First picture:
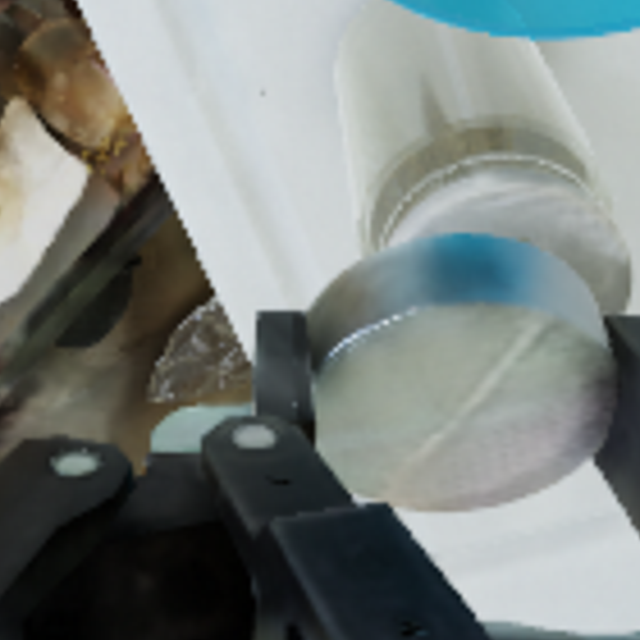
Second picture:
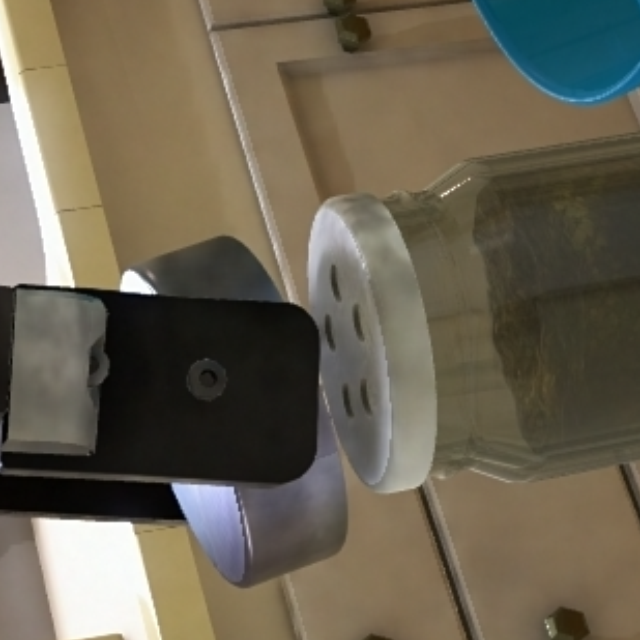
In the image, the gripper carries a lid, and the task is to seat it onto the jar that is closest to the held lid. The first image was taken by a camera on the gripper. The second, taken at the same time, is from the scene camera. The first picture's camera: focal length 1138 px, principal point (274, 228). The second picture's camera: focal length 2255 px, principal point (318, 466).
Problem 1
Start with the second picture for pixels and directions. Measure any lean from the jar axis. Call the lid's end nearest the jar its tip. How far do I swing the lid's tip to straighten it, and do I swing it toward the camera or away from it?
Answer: 2°, toward the camera
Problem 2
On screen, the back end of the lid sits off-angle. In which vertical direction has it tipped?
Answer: Down
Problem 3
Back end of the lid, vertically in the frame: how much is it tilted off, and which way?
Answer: 9°, down
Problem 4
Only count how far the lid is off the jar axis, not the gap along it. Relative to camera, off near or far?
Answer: Far
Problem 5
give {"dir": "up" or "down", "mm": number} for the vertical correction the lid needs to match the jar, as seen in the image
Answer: {"dir": "up", "mm": 5}
